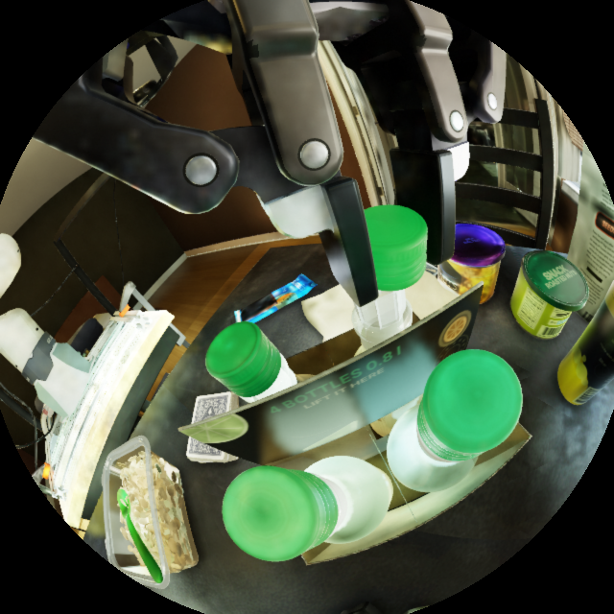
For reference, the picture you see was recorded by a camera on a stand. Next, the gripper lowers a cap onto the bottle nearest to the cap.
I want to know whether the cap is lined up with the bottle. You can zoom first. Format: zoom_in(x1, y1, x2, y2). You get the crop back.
zoom_in(330, 200, 490, 360)
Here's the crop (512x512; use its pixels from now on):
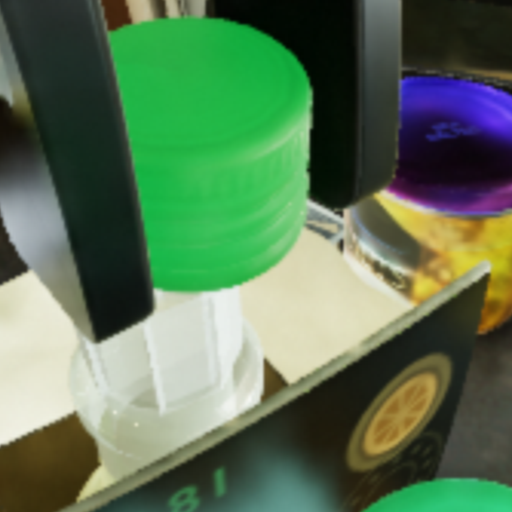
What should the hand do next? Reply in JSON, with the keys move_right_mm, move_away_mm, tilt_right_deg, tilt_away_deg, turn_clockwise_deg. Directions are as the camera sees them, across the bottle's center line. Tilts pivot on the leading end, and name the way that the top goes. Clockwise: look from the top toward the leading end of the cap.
{"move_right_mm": -6.0, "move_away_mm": -2.8, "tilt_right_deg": -4, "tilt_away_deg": 9, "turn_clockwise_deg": 0}
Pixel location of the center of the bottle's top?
[144, 262]
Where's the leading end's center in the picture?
[190, 212]
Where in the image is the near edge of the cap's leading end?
[208, 301]
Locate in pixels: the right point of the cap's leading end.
[299, 198]
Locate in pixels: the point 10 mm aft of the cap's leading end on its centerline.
[185, 141]
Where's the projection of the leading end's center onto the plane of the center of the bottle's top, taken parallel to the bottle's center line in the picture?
[194, 237]
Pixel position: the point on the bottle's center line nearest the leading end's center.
[139, 237]
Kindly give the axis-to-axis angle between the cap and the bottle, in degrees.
9.4
